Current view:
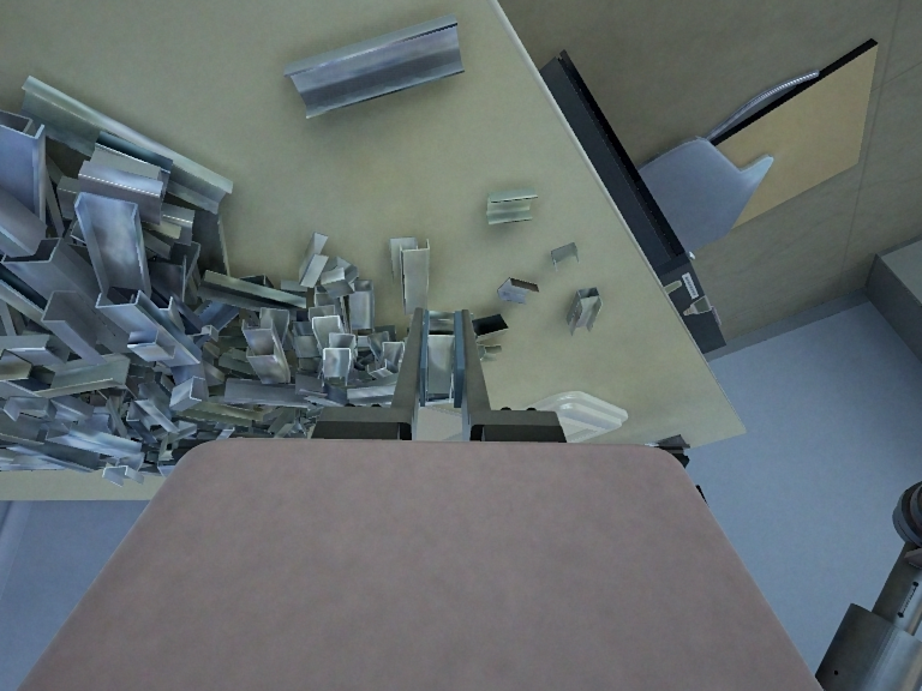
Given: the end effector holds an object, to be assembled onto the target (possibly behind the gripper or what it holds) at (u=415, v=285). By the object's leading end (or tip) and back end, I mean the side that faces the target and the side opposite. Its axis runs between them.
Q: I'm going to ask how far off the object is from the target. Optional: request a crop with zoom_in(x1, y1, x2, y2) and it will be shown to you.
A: zoom_in(330, 240, 540, 450)
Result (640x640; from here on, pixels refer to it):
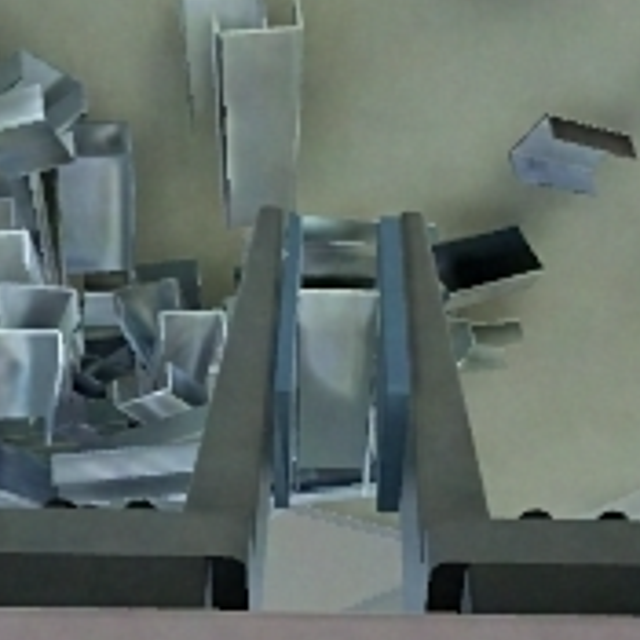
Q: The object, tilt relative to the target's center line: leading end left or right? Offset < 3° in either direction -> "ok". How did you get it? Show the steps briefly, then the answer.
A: Leading end at (335, 386)
10 mm back along its center line: (334, 439)
If it were straight, that would be at (344, 442)
The difference has a component of 10.2 px left
At about 6.37 px/mm, that's 10.2 / 6.37 = 1.6 mm
Its back end leans asin(1.6 / 10) = 9° that way, so its leading end points right
Final answer: right
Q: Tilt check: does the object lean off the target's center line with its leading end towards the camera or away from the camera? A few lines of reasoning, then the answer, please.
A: If it were straight, the object would be seen about 64° from end-on
It's seen about 56° from end-on
Its back end leans 64 - 56 = 8° towards the camera, so its leading end points away from the camera
Final answer: away
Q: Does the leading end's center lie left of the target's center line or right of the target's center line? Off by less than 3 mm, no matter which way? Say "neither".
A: right
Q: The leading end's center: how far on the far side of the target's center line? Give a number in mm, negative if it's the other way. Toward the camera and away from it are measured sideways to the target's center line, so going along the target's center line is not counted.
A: 22.0
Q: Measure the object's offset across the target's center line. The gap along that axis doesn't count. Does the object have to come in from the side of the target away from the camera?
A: Yes
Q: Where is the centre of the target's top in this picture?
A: (260, 140)
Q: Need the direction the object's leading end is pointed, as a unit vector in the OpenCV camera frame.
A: [-0.01, -0.80, 0.60]
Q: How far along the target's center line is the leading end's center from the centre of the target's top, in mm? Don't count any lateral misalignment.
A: 34.4 mm
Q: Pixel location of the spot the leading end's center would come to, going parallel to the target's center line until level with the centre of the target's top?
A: (305, 212)
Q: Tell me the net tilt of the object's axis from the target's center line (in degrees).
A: 12
